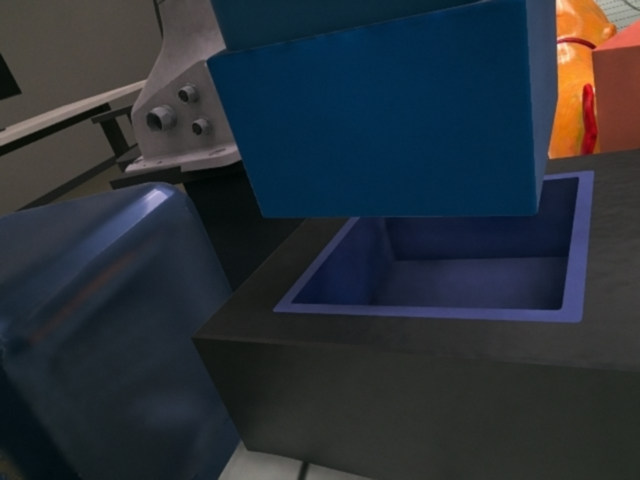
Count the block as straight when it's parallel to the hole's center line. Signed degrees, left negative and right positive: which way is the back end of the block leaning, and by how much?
+3°

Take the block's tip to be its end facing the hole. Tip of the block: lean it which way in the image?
Right

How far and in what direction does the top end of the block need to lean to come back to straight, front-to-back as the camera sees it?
6° away from the camera

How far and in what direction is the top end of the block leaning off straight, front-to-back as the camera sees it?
6° toward the camera

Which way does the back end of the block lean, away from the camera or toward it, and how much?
Toward the camera, 6 degrees.

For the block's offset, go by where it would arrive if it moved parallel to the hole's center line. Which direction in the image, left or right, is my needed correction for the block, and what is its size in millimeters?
Right, 1.1 mm

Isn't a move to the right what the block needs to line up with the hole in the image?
Yes
